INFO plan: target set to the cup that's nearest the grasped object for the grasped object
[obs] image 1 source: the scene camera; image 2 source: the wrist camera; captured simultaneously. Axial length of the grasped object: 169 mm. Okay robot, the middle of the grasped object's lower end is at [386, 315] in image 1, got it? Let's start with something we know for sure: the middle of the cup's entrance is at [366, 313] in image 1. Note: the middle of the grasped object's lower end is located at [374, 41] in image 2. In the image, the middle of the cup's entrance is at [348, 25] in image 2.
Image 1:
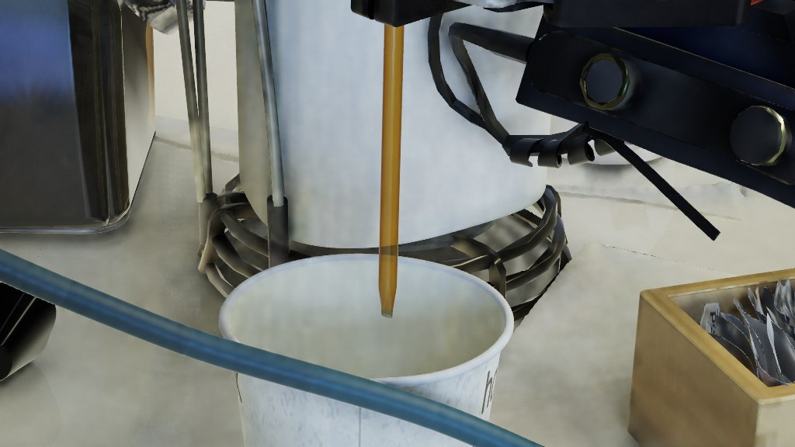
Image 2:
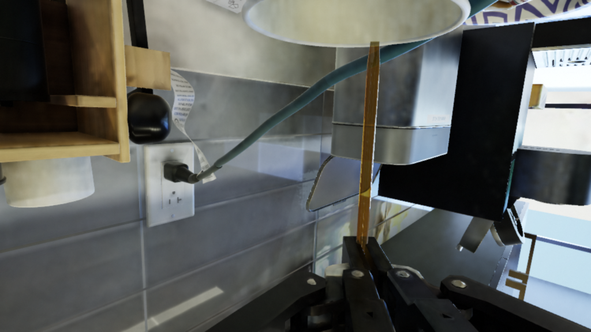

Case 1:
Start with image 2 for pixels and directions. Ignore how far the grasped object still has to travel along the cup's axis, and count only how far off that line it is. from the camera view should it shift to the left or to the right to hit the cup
to the left

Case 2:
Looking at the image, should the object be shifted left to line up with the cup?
Yes
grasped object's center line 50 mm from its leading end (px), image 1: [390, 161]
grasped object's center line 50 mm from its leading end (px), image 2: [367, 154]
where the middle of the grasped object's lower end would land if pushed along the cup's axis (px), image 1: [386, 331]
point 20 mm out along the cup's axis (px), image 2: [345, 74]

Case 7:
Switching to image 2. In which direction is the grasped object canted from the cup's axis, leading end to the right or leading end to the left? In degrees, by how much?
left, 1.1 degrees

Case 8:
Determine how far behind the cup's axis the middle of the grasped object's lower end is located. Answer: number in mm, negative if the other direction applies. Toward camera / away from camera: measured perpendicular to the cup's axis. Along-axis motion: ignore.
6.2
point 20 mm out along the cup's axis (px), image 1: [367, 253]
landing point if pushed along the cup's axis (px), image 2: [375, 29]
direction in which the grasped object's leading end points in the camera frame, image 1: [-0.02, 0.90, 0.43]

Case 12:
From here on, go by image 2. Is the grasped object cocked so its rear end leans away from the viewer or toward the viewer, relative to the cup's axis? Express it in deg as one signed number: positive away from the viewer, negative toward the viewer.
1.5

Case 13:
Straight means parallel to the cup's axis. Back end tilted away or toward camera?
away

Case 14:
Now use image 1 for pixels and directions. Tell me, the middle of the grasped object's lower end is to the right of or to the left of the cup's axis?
right

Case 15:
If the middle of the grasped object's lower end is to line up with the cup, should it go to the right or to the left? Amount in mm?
left, 6.1 mm
